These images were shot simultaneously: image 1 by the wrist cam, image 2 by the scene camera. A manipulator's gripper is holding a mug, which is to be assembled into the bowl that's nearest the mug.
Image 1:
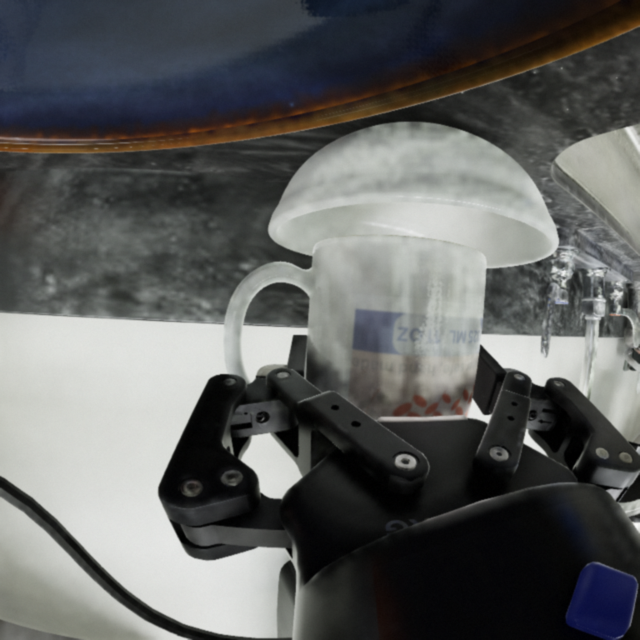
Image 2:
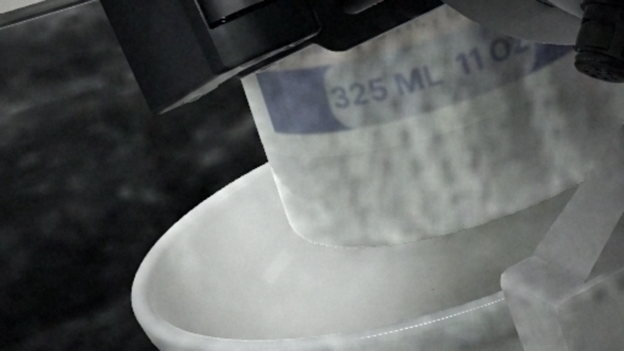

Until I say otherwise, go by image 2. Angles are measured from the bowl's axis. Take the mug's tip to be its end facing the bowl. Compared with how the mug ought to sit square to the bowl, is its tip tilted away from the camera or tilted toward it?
Toward it
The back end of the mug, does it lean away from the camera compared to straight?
Yes
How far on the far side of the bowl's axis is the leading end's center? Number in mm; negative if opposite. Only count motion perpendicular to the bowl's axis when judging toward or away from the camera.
-3.2
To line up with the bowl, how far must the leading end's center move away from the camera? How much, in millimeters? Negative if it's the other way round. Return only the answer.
3.2
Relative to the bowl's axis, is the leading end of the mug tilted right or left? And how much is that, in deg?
0°
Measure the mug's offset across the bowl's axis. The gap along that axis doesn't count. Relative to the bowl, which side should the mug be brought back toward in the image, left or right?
Left
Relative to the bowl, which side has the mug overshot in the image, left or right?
Right
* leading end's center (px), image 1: (399, 252)
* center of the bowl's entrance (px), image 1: (413, 248)
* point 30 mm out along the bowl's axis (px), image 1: (410, 308)
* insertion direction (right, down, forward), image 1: [0.06, -1.00, -0.03]
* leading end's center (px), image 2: (464, 173)
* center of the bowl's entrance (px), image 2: (425, 197)
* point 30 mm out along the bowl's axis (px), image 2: (387, 76)
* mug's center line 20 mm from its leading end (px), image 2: (438, 91)
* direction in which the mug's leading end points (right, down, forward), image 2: [0.30, 0.91, 0.28]
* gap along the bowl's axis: 3.9 mm
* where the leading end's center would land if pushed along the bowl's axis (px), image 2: (468, 188)
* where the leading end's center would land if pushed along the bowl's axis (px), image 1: (400, 244)
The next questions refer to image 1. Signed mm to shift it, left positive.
-6.6 mm
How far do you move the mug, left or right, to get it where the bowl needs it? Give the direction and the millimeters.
6.6 mm right
